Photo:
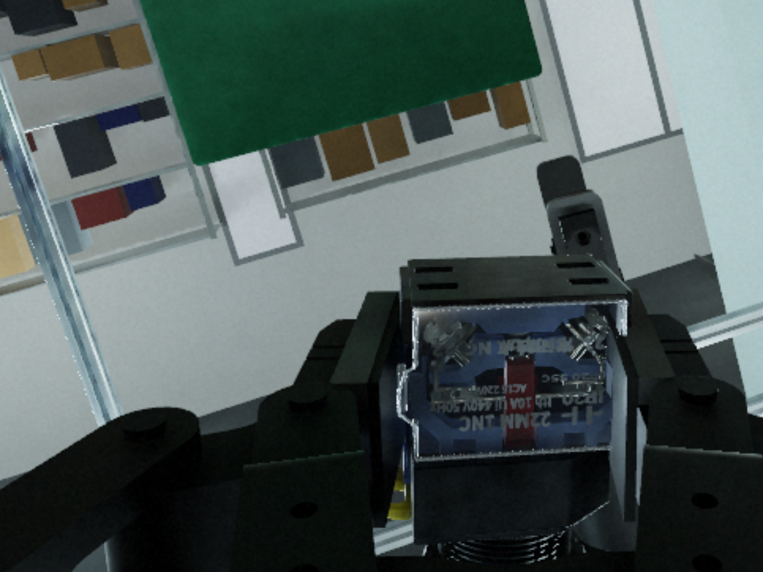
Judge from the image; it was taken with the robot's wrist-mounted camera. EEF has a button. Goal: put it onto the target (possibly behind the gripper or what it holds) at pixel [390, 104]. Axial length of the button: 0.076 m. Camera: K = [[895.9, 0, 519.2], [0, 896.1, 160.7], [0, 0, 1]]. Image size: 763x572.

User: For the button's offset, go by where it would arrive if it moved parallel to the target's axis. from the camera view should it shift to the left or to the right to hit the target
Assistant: to the left

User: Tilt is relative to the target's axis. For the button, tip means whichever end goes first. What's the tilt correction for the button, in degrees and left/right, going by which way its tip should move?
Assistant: 15.3° left

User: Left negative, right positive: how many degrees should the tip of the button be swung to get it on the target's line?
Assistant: -15.3°
